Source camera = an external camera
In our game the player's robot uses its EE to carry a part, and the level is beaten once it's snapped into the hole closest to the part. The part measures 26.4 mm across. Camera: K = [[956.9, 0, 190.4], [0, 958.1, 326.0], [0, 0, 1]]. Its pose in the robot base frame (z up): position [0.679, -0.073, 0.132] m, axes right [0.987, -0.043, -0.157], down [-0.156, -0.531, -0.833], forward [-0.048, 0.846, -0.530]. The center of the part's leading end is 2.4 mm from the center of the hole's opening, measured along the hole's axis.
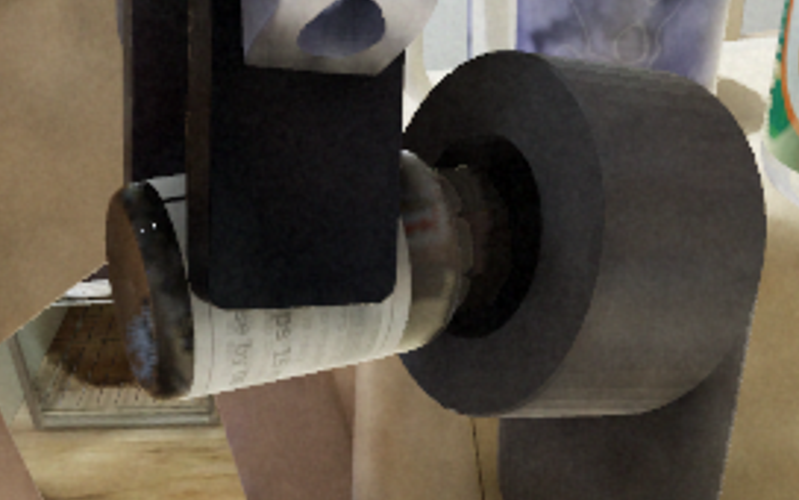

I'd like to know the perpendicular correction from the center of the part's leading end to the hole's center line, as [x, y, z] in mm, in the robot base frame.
[-1.2, 2.7, -1.1]

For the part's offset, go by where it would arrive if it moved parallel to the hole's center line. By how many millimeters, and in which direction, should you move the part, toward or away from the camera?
3.1 mm away from the camera

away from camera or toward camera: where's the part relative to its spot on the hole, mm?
toward camera, 3.1 mm

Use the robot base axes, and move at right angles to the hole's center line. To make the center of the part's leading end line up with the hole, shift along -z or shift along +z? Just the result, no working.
-z

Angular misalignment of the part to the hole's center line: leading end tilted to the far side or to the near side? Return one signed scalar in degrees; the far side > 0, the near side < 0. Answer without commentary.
-4

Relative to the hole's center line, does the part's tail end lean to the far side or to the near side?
Far side

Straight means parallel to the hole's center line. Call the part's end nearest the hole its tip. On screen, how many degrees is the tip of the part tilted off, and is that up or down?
12°, up

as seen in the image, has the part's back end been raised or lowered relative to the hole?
it's been lowered.

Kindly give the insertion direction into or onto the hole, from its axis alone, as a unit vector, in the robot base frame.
[0.90, 0.25, -0.34]

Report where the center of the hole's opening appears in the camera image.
(470, 236)

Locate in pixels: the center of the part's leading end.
(470, 235)

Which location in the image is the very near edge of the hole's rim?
(541, 240)

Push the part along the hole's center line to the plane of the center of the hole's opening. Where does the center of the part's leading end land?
(485, 236)

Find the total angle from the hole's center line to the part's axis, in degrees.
12
